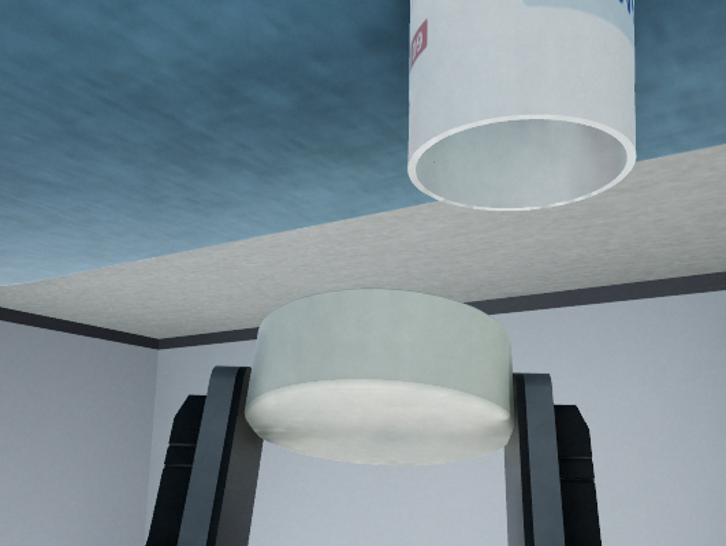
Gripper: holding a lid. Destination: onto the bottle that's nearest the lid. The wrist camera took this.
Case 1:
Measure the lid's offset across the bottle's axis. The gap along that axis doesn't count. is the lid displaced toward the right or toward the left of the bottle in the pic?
toward the left

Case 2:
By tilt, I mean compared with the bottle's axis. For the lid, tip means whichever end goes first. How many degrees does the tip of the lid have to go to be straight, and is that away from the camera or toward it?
14°, toward the camera

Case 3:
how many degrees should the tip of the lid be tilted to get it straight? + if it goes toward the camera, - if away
+14°

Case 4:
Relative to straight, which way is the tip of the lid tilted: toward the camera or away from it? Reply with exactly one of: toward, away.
away
